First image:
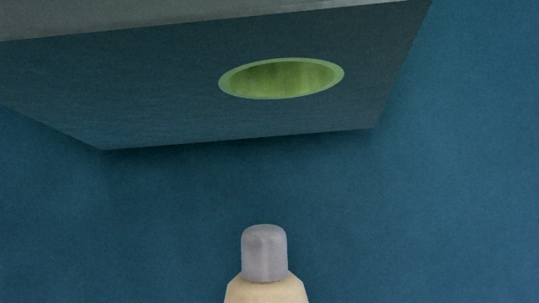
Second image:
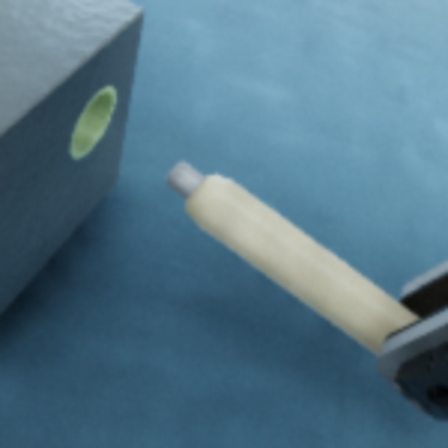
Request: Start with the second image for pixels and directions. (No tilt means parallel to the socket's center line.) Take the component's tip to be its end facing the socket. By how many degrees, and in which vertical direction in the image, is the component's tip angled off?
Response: 12° up

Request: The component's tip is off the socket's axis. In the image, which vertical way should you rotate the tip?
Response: Down

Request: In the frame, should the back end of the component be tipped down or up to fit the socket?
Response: up

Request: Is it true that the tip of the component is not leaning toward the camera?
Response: No

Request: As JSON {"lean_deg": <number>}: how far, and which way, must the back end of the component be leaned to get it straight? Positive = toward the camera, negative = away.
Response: {"lean_deg": 8}

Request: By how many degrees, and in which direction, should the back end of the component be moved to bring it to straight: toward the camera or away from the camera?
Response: 8°, toward the camera

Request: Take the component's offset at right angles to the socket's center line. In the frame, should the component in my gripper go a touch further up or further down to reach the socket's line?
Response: up

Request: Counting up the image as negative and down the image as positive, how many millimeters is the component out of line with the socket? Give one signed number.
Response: +2.4 mm

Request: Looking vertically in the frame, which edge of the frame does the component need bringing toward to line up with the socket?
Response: The top edge

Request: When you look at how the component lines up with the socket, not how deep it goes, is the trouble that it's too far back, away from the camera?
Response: No

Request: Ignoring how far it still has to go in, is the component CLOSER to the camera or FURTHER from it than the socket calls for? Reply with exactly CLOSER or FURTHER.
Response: CLOSER

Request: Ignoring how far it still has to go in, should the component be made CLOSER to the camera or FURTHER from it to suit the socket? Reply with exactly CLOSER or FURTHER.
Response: FURTHER
